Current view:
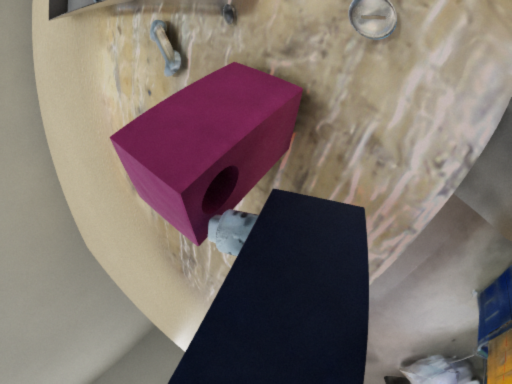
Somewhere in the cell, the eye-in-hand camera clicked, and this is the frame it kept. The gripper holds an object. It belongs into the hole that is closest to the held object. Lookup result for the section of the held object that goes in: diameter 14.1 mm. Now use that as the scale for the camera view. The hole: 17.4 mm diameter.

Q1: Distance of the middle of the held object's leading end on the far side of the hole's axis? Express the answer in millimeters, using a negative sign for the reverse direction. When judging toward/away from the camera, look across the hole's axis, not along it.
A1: +4.9
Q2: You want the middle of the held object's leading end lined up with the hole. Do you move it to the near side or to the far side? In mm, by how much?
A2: 4.9 mm to the near side
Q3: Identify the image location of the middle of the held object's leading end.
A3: (211, 227)
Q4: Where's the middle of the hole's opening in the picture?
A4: (221, 190)
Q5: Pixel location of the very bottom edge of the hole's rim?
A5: (204, 213)
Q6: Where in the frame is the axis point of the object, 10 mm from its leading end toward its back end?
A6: (241, 234)
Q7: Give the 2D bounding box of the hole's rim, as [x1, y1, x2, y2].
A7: [201, 165, 238, 214]
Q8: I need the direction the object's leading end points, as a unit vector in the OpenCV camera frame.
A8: [-0.96, -0.18, 0.23]
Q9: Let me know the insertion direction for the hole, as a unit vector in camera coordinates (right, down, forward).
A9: [-0.81, -0.51, 0.28]
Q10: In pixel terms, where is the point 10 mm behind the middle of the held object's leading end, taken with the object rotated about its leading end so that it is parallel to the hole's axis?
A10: (236, 245)
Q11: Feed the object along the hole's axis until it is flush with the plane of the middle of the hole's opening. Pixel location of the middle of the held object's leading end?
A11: (205, 222)
